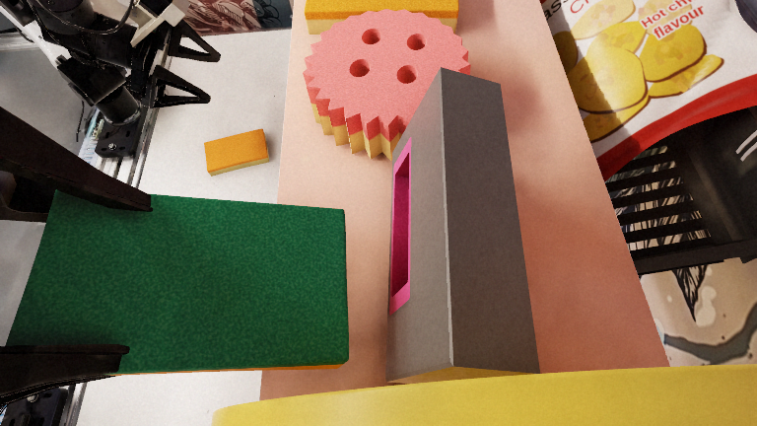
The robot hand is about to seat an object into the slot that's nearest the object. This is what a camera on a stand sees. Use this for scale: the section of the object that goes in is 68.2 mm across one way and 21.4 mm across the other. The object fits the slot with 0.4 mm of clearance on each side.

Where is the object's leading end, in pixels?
[342, 286]

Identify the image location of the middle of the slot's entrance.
[400, 222]

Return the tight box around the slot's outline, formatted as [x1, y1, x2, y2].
[391, 151, 409, 297]

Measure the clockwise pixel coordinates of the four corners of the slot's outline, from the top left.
[409, 151], [408, 284], [391, 297], [395, 174]

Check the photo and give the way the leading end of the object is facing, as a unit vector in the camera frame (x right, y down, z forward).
[0.95, 0.08, 0.30]

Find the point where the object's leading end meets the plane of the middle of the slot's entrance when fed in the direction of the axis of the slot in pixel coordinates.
[392, 292]

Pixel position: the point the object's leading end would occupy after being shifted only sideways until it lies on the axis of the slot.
[352, 213]

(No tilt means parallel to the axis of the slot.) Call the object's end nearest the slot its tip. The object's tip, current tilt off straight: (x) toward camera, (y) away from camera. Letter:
y

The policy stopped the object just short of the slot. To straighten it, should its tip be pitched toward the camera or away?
Its tip should be pitched toward the camera.

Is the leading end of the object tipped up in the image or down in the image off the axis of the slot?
up
